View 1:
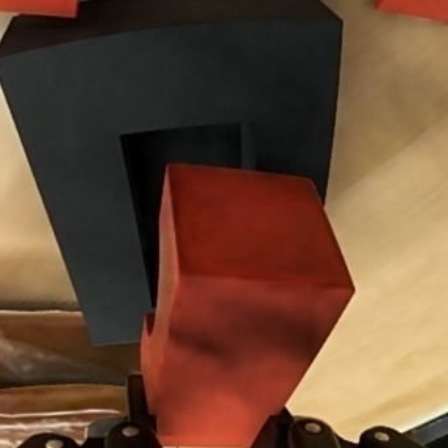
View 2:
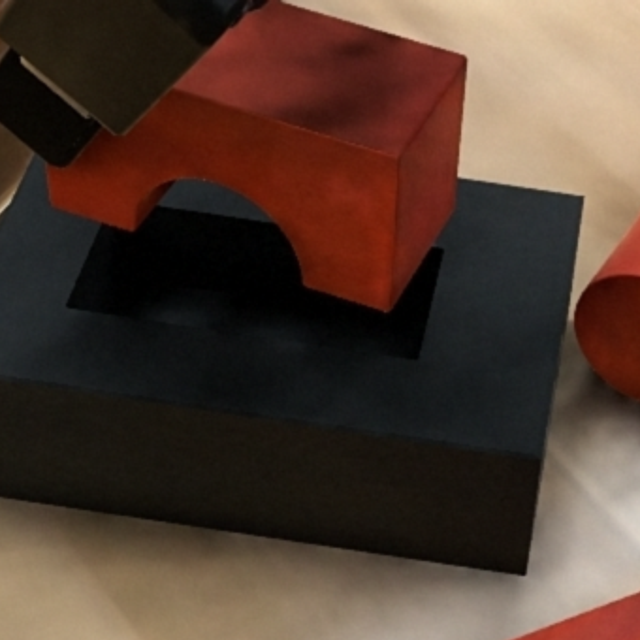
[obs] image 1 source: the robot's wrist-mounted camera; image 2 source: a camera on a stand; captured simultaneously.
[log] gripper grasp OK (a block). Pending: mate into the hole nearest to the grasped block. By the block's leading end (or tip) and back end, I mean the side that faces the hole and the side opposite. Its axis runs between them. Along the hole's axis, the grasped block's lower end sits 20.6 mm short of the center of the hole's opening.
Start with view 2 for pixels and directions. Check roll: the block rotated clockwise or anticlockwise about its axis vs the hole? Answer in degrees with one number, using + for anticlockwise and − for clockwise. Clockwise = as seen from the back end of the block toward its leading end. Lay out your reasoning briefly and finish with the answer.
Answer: Across its leading end, its midline runs from x=92, y=158 to x=423, y=261
Matched to the hole, that would run from x=78, y=180 to x=433, y=237
So it's rolled about 12° clockwise
Answer: -12
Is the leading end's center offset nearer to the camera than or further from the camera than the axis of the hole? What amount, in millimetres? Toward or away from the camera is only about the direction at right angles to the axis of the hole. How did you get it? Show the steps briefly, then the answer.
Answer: View 2: leading end at x=256, y=209, hole at x=260, y=277
View 1: leading end at x=214, y=274, hole at x=196, y=228
Let g be the gap along the axis, d the offset away from view 2's camera, and s the offset to the right in view 2
s ≈ -0.4 mm
In view 2 it looks 13.8 mm out along the axis: 0.76 g + 0.65 d = 13.8
In view 1 it looks 2.8 mm across the axis (right is positive): -0.99 d - 0.17 s = 2.8
Solving: g = 20.5 mm, d = -2.8 mm
Answer: nearer, 2.8 mm
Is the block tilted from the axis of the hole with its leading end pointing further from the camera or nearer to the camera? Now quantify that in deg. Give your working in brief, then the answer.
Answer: If it were straight, the block would be seen about 52° from end-on
It's seen about 52° from end-on
Its back end leans 52 - 52 = 0°
Answer: 0°
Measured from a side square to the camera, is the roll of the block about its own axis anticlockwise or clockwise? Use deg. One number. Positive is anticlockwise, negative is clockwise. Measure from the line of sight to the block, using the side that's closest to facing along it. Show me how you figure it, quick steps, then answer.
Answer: Across its leading end, its midline runs from x=92, y=158 to x=423, y=261
Square to the camera, that would run from x=71, y=206 to x=435, y=212
So it's rolled about 25° clockwise
Answer: -25
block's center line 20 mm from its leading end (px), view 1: x=222, y=328
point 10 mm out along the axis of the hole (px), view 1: x=200, y=250
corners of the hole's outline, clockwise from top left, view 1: x=118, y=134, x=255, y=121, x=250, y=299, x=152, y=308
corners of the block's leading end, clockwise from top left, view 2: x=133, y=112, x=455, y=210, x=390, y=315, x=49, y=207
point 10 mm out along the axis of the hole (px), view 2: x=258, y=240
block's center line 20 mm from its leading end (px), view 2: x=254, y=128
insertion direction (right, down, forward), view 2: [-0.09, 0.63, 0.77]
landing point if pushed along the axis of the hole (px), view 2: x=258, y=285
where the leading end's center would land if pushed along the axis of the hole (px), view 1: x=205, y=226
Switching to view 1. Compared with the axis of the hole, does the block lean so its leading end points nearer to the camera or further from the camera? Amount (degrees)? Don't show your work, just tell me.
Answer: further, 1°
